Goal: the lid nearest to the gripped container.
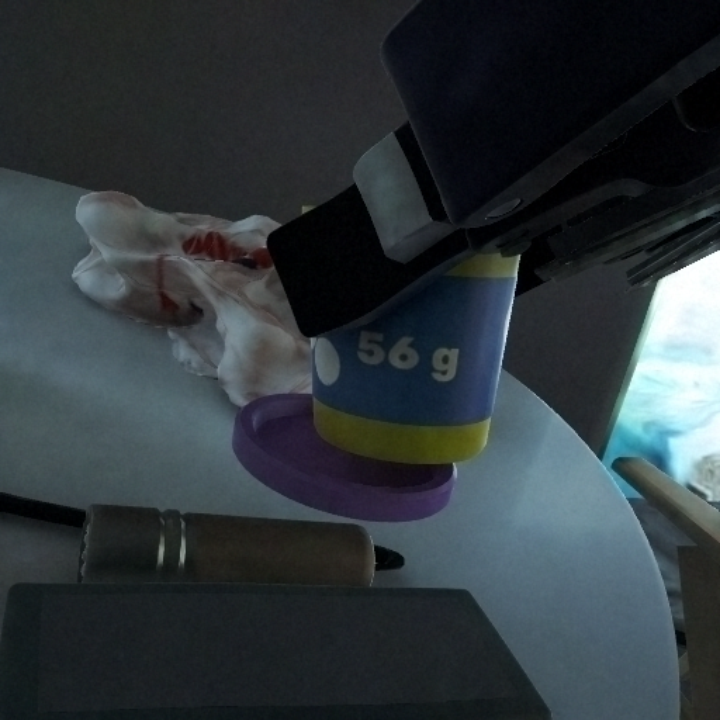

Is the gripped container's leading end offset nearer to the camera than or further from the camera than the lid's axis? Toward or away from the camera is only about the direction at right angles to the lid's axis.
nearer

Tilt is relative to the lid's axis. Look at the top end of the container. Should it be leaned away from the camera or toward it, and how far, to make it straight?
Toward the camera, 4 degrees

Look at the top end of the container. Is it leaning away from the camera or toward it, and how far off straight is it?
Away from the camera, 4 degrees

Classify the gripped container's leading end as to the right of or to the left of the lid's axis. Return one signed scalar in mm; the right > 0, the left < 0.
10

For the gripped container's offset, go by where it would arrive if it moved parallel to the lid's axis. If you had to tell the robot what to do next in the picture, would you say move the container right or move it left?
I'd say move it left.

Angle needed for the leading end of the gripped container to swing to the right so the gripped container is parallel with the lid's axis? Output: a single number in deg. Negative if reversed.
-9

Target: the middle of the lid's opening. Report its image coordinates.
(349, 438)

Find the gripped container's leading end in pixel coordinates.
(399, 436)

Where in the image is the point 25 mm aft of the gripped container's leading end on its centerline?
(411, 322)

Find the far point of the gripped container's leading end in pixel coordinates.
(403, 414)

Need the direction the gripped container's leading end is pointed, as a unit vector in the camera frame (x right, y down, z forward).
[-0.10, 0.98, 0.20]

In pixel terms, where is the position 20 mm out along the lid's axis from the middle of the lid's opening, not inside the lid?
(371, 355)

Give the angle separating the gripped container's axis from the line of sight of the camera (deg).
74°

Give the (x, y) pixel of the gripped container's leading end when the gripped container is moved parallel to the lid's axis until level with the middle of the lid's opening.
(393, 455)

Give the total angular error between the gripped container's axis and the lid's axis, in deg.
10°
